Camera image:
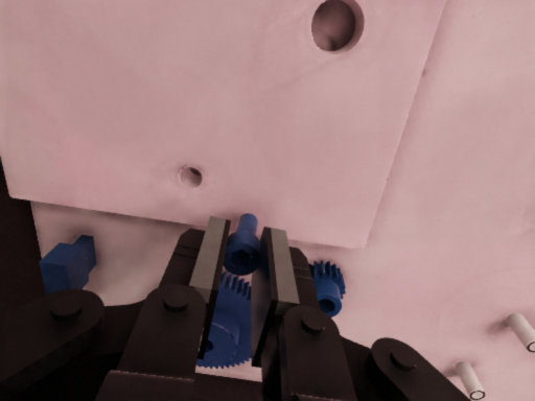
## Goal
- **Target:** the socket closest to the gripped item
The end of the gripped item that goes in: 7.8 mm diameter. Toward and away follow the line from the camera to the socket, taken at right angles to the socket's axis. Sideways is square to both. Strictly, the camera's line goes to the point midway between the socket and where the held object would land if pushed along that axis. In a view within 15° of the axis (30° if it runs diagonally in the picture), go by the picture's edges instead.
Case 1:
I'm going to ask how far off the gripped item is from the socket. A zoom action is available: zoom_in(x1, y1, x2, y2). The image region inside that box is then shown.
zoom_in(140, 90, 390, 340)
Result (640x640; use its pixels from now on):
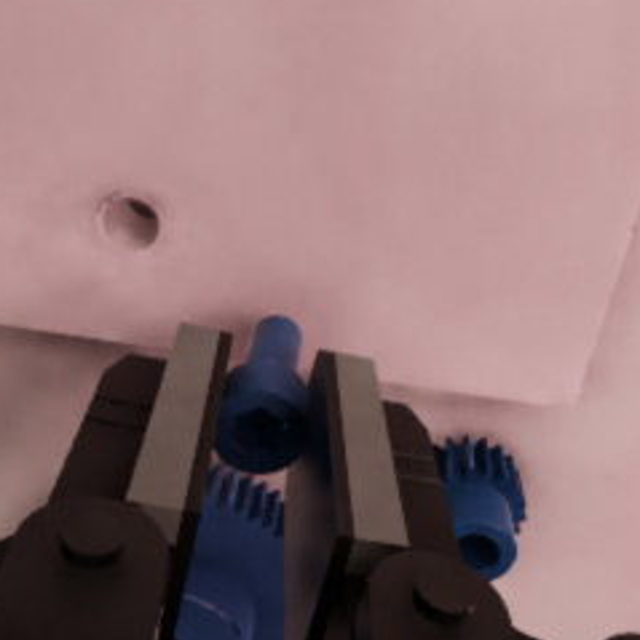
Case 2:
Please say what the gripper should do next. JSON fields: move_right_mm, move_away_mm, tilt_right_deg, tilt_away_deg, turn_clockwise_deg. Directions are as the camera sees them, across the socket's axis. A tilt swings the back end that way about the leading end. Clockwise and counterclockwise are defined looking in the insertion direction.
{"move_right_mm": -26.6, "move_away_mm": -4.4, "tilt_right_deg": 1, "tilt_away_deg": 5, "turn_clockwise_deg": 0}
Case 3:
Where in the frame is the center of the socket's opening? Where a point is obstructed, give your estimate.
x=130, y=224
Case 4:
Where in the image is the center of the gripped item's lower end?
x=277, y=337
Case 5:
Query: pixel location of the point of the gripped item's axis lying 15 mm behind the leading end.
x=266, y=386
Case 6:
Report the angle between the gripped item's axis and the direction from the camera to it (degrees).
26
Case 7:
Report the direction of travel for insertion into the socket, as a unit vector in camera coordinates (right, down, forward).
[0.06, -0.45, 0.89]
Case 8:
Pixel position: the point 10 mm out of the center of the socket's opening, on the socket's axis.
x=112, y=252
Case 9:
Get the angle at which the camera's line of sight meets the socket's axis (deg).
28
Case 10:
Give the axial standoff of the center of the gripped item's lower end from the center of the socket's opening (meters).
0.0080
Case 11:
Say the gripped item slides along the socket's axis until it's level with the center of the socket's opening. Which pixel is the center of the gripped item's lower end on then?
x=282, y=312
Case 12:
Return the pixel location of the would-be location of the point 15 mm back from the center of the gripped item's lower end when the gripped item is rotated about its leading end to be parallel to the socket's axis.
x=265, y=394
